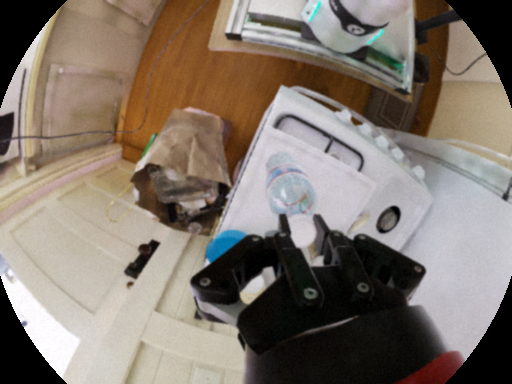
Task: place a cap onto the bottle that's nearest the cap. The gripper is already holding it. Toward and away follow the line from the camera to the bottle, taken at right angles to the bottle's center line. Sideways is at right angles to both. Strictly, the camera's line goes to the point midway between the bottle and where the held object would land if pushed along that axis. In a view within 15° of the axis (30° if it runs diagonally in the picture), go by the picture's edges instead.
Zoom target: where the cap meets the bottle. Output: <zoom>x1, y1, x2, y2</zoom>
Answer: <zoom>250, 170, 350, 270</zoom>
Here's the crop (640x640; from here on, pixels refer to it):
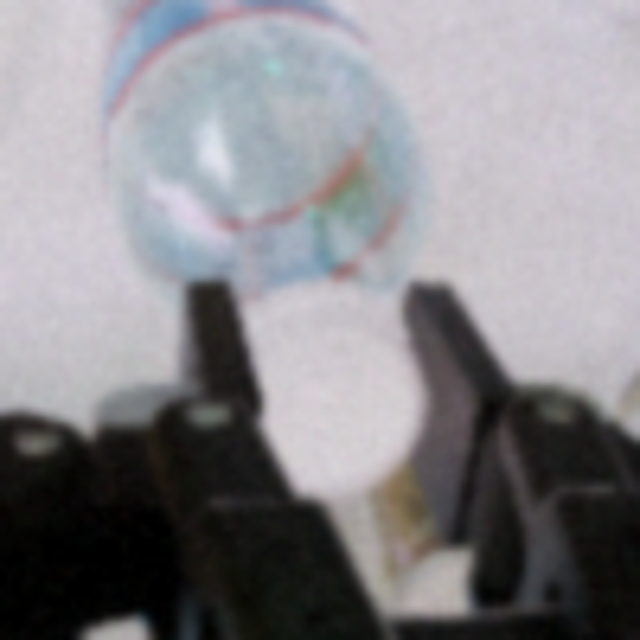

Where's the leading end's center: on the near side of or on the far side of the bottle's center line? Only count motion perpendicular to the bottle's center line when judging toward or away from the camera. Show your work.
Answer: Leading end at (314, 367), bottle at (316, 329)
Gap along the axis ≈ 13.5 mm
Pushed straight on, it lands at (299, 318)
Its miss has a component of 15.8 px to the near side
Scale that way ≈ 5.38 px/mm
Offset = 15.8 / 5.38 = 2.9 mm
Answer: Near side
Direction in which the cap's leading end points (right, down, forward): [0.06, -0.31, 0.95]
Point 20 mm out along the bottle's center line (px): (340, 405)
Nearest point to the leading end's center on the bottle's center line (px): (332, 379)
